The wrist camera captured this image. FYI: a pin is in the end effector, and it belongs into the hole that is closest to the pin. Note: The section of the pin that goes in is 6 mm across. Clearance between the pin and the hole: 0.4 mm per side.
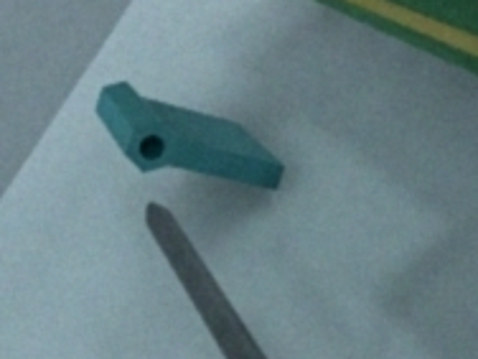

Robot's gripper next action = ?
Tilt the pin's tail end 2.8° up in the image, pivoting on its leading end. Shift the pin 9 mm right and 1 mm up in the image. Then slide it straight in.

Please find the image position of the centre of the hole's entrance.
[152, 147]

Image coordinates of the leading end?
[150, 206]

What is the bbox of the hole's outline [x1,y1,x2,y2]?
[139, 134, 164, 160]

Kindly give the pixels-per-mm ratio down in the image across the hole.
3.7

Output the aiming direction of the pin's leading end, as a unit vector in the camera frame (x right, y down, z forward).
[-0.34, -0.39, 0.85]

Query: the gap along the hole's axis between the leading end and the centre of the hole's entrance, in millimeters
34 mm

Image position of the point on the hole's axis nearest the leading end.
[188, 195]

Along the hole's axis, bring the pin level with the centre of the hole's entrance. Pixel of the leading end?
[118, 156]
